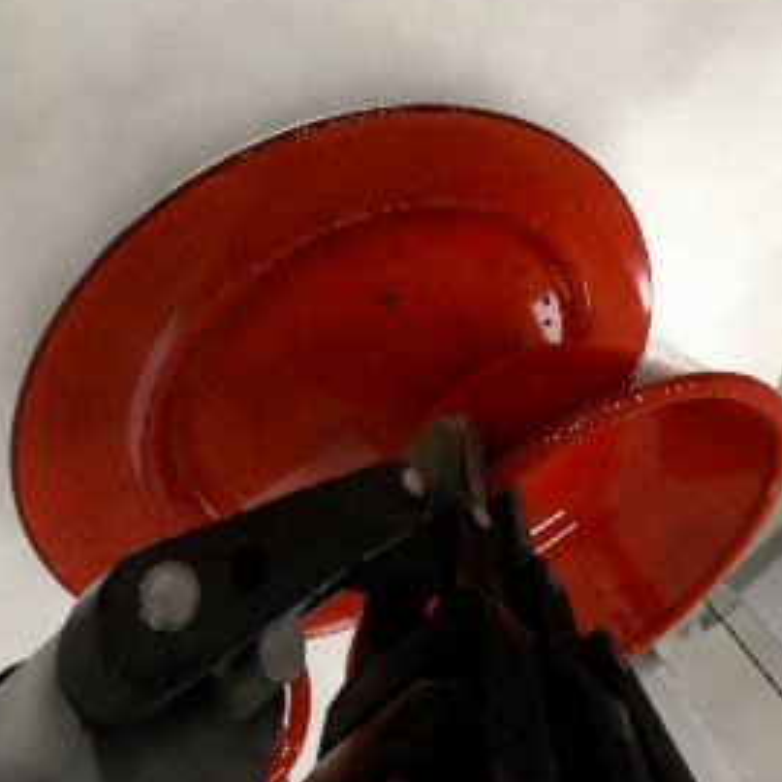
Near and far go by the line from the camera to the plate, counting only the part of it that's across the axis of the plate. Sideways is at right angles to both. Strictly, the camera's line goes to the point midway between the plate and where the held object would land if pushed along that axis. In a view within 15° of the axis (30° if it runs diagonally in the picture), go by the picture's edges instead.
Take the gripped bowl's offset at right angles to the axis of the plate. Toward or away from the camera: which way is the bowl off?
Away from the camera
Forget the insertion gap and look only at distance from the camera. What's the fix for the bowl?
Move it toward the camera.
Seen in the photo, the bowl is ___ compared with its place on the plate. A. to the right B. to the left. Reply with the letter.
A
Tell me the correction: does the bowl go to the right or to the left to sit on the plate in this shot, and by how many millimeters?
To the left, 23.5 millimeters
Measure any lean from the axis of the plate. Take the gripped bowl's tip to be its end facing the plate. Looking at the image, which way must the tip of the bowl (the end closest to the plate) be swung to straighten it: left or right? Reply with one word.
left
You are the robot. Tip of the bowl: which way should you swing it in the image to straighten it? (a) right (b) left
b
